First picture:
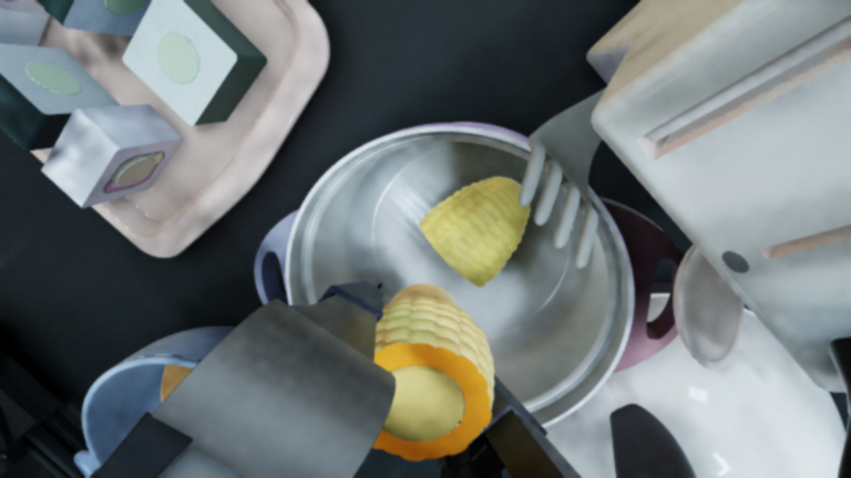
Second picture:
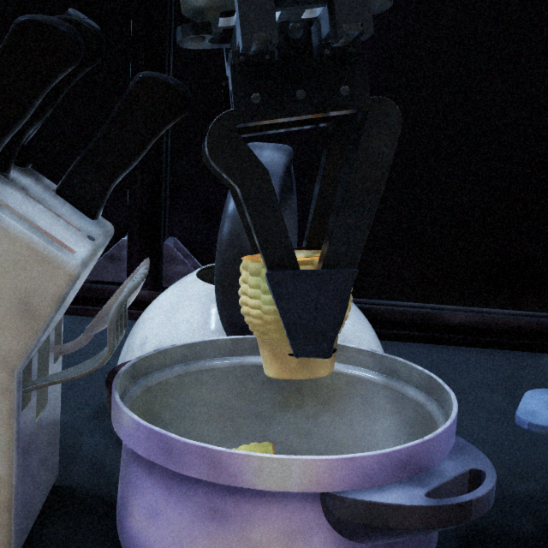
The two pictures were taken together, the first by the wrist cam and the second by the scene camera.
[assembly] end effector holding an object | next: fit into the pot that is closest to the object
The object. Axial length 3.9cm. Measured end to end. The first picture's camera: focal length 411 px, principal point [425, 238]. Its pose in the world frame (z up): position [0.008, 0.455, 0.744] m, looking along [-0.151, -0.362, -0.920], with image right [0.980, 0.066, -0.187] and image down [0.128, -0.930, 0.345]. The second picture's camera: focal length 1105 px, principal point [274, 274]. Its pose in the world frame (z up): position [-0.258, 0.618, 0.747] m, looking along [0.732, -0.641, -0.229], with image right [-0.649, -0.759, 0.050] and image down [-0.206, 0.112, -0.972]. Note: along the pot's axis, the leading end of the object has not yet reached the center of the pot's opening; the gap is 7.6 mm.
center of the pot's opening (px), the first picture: [445, 303]
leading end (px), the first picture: [423, 314]
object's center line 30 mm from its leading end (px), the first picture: [419, 380]
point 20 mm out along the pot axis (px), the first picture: [435, 338]
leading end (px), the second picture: [299, 372]
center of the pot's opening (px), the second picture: [285, 390]
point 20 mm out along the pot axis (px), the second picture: [288, 331]
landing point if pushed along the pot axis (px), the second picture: [298, 395]
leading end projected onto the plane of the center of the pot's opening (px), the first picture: [428, 302]

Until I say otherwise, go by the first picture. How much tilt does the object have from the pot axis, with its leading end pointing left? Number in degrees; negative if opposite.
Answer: 9

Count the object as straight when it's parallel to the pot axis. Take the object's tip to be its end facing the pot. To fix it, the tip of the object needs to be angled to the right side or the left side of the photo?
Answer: It needs to be angled to the right side.

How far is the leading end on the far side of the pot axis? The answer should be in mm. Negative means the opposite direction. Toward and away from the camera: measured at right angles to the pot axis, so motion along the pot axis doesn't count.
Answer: 1.7

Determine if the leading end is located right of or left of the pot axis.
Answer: left

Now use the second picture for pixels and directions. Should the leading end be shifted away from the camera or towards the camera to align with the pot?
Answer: away

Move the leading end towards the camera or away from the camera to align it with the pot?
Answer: away
